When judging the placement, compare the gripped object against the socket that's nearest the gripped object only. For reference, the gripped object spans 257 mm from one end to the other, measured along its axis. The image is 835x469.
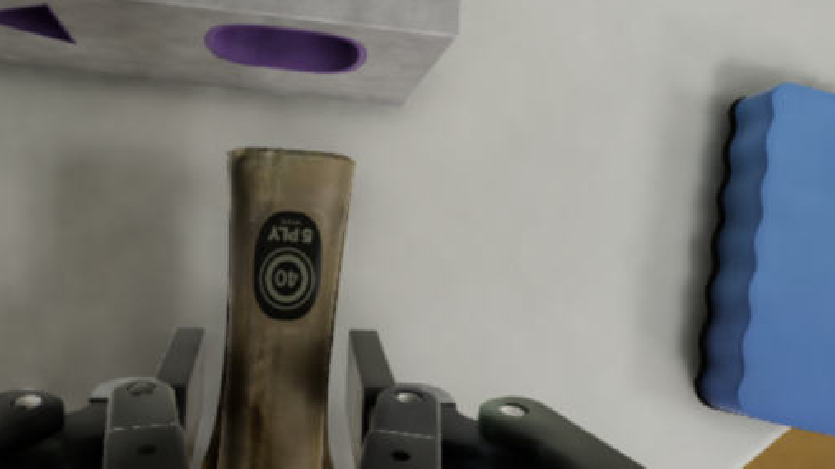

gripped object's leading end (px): (291, 155)
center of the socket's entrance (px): (286, 51)
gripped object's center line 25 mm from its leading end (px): (282, 250)
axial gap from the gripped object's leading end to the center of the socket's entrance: 28.4 mm
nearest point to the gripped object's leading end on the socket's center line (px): (276, 154)
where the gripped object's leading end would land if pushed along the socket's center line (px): (301, 51)
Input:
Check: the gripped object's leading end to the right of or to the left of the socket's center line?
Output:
right
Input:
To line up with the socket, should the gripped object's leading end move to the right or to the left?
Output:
left
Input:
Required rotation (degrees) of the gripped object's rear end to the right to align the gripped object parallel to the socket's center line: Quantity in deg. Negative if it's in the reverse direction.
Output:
0
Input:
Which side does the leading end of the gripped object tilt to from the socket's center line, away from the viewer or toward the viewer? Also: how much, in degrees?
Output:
toward, 1 deg
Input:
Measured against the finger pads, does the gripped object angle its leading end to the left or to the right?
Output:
right
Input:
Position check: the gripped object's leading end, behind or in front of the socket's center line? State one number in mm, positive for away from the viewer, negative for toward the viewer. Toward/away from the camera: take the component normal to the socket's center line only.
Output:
-0.7
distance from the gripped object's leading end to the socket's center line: 4.2 mm
